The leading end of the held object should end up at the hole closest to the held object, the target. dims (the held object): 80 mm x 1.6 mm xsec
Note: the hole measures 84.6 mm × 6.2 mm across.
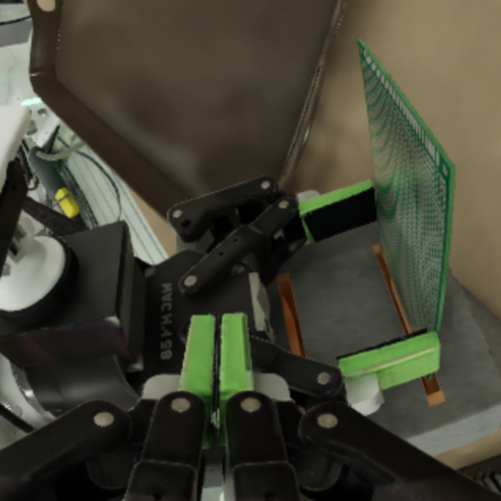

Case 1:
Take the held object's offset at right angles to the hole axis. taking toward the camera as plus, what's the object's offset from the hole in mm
-4 mm
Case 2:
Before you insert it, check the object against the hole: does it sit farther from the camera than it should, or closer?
Farther
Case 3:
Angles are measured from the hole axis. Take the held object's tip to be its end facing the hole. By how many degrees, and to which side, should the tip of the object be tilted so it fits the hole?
4° to the right
